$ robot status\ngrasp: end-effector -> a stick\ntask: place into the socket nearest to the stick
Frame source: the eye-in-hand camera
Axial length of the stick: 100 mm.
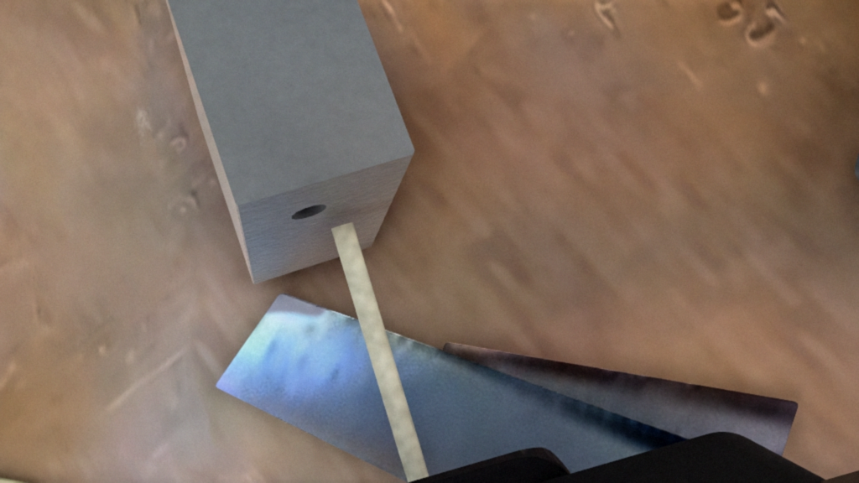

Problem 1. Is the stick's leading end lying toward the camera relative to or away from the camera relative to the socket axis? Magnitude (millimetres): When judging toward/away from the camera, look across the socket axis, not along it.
away, 10 mm

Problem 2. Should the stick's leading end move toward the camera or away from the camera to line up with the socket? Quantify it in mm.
toward, 10 mm

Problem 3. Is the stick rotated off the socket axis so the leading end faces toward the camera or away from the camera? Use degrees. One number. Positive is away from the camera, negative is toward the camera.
-10

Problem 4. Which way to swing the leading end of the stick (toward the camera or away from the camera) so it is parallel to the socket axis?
away

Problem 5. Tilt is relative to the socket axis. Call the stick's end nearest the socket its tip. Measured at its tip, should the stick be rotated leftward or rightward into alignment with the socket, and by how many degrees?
Leftward, 3°
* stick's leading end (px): [341, 225]
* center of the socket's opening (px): [309, 212]
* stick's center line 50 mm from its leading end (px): [410, 450]
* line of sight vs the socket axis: 75 deg
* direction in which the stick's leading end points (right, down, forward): [-0.29, -0.96, 0.00]
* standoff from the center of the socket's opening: 2 mm
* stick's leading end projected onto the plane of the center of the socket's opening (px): [338, 215]
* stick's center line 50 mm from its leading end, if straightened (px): [423, 453]
